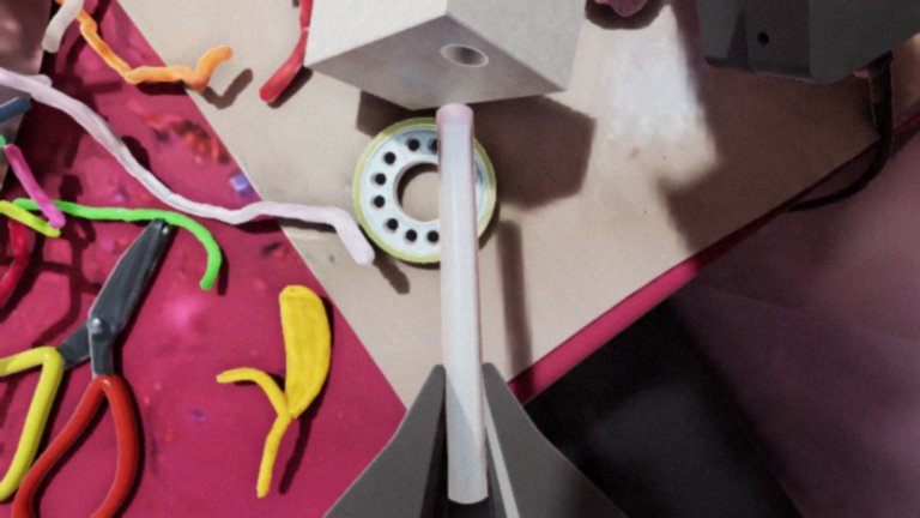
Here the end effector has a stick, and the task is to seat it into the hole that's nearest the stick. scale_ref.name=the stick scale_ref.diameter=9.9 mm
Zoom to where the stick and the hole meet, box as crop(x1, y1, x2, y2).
crop(290, 0, 550, 260)
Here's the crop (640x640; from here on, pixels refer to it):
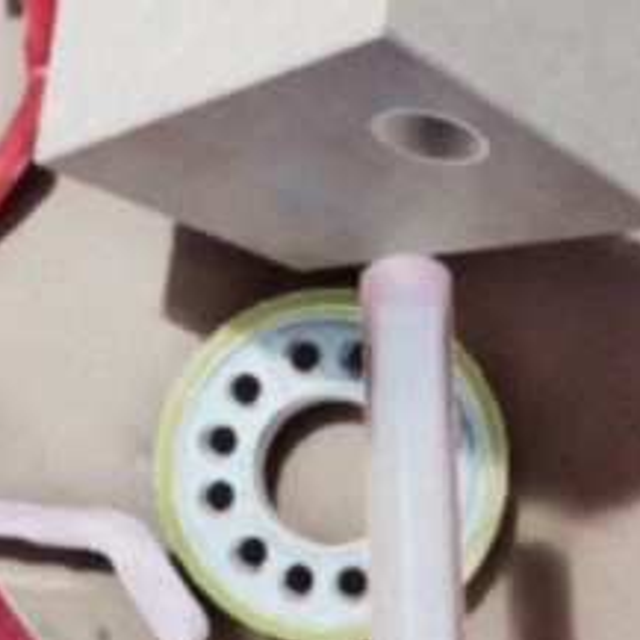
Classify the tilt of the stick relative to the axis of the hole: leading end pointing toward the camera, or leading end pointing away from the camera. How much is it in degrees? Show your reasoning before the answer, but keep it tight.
If it were straight, the stick would be seen about 76° from end-on
It's seen about 61° from end-on
Its back end leans 76 - 61 = 15° toward the camera, so its leading end points away from the camera
Answer: 15° away
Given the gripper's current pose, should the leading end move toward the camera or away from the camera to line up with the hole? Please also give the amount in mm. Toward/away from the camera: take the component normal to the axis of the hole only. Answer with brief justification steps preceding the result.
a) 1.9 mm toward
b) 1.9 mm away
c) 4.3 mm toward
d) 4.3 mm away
Leading end at (405, 278), hole at (429, 138)
Gap along the axis ≈ 13.7 mm
Pushed straight in, it lands at (429, 153)
Its miss has a component of 15.1 px away from the camera
Scale that way ≈ 3.55 px/mm
Offset = 15.1 / 3.55 = 4.3 mm
Answer: c
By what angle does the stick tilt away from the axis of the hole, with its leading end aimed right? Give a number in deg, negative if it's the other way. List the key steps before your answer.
Leading end at (405, 278)
30 mm back along its center line: (414, 538)
If it were straight, that would be at (356, 543)
The difference has a component of 54.5 px right
At about 9.04 px/mm, that's 54.5 / 9.04 = 6.0 mm
Its back end leans asin(6.0 / 30) = 12° that way, so its leading end points left
Answer: -12
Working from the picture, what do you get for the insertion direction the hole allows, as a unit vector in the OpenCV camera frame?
[0.19, -0.98, -0.08]
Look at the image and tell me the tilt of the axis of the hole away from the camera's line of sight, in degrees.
69
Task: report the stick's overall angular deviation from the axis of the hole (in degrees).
19
